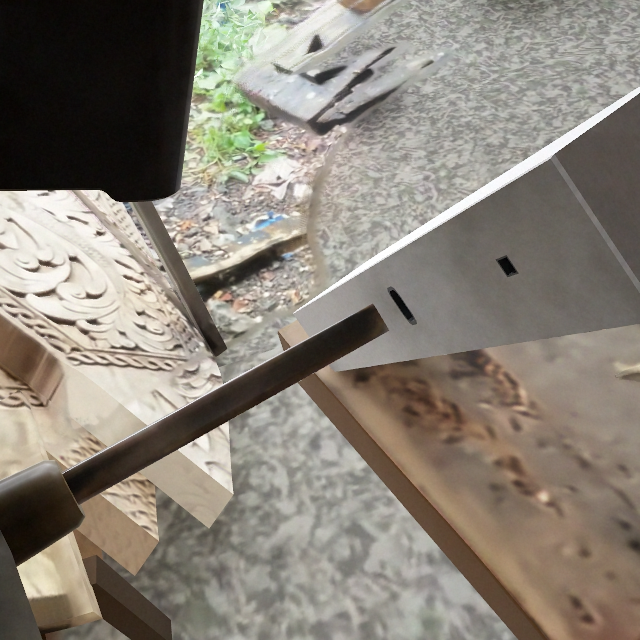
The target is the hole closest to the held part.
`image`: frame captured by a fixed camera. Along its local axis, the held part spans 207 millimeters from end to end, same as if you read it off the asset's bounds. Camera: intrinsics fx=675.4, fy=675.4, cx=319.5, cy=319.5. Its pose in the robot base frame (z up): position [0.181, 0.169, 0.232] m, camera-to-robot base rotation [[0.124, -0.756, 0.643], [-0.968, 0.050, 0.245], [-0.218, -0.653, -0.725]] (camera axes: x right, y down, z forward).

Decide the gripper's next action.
Swing the held part's back end 7 deg down in the image and 6 deg away from the camera, pivoting on its leading end. Move the held part 1.0 mm down in the image and 1.2 mm away from the camera. Then push it straight in.

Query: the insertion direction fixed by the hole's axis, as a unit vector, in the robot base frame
[0.69, -0.72, 0.00]

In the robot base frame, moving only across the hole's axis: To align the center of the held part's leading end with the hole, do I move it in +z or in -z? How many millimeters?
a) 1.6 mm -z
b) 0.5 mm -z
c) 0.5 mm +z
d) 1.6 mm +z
a

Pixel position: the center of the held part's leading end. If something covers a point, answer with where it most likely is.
(380, 317)

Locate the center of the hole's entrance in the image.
(401, 305)

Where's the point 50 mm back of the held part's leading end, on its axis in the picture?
(222, 404)

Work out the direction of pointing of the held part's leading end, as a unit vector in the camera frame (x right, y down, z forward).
[0.83, -0.44, 0.35]

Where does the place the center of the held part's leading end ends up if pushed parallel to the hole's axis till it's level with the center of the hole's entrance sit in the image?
(401, 302)
